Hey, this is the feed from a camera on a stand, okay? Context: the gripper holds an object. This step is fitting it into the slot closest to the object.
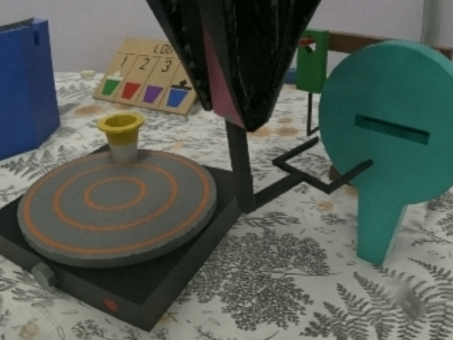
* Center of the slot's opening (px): (390, 129)
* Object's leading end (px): (343, 149)
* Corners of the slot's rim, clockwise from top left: (355, 113), (430, 132), (427, 145), (354, 125)
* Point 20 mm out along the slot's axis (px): (379, 139)
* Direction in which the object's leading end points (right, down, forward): [0.73, -0.33, 0.61]
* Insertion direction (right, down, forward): [0.56, -0.26, 0.79]
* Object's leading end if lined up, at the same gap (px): (377, 140)
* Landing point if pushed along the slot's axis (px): (358, 138)

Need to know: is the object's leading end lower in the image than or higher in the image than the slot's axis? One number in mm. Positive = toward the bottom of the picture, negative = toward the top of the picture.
+11

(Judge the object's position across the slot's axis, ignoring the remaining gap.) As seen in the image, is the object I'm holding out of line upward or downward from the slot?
downward

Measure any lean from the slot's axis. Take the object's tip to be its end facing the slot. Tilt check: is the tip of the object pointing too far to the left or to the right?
right

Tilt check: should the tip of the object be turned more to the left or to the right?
left

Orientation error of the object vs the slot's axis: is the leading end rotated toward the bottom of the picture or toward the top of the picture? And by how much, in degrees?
Up, 6.6°
